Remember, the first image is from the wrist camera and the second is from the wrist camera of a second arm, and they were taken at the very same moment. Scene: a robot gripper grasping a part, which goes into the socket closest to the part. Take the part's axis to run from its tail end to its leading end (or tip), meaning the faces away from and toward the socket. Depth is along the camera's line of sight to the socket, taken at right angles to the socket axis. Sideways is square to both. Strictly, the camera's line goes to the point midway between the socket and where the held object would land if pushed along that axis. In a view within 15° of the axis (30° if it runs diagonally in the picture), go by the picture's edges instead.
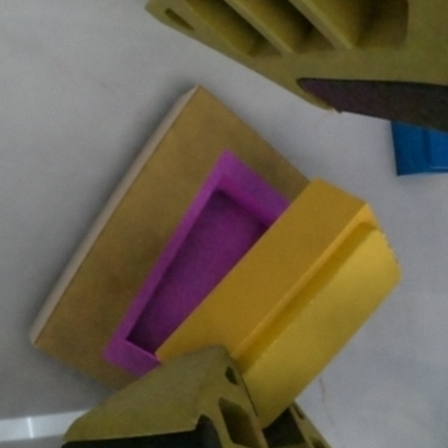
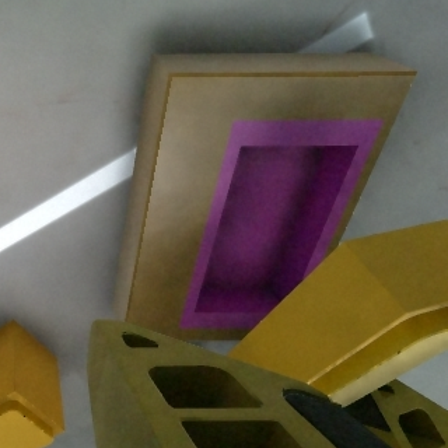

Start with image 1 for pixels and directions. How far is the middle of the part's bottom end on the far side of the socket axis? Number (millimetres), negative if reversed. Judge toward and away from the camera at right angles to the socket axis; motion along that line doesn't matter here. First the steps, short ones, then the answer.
Image 1: leading end at [264, 291], socket at [214, 280]
Image 2: leading end at [315, 301], socket at [266, 238]
Let g be the gap along the axis, d the offset away from image 1's camera, and s the offset downward in image 1
s ≈ 0.4 mm
In image 1 it looks 14.7 mm out along the axis: 0.47 g + 0.88 d = 14.7
In image 2 it looks 21.3 mm out along the axis: 0.68 g + 0.28 d + 0.68 s = 21.3
Solving: g = 30.8 mm, d = 0.2 mm
Answer: 0.2
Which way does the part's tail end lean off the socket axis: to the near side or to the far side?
Far side
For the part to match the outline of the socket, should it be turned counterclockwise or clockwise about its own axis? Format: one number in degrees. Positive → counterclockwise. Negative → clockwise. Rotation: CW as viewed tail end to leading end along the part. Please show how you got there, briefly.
Across its leading end, its midline runs from [189, 371] to [337, 209]
Matched to the socket, that would run from [194, 374] to [335, 205]
So it's rolled about 4° clockwise
Answer: 4
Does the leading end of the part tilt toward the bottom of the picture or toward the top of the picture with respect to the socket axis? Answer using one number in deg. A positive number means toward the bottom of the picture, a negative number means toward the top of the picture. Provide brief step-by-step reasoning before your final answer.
Leading end at [264, 291]
20 mm back along its center line: [308, 331]
If it were straight, that would be at [310, 300]
The difference has a component of 31.1 px toward the bottom of the picture
At about 3.97 px/mm, that's 31.1 / 3.97 = 7.8 mm
Its tail end leans asin(7.8 / 20) = 23° that way, so its leading end points toward the top of the picture
Answer: -23
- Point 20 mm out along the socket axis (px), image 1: [244, 286]
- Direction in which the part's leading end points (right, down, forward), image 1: [-0.49, -0.41, 0.76]
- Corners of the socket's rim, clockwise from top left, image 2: [240, 145], [359, 145], [287, 312], [193, 312]
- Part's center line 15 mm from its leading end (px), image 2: [352, 348]
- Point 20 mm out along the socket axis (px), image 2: [296, 276]
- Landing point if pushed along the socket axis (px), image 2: [267, 239]
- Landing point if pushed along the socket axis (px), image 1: [214, 281]
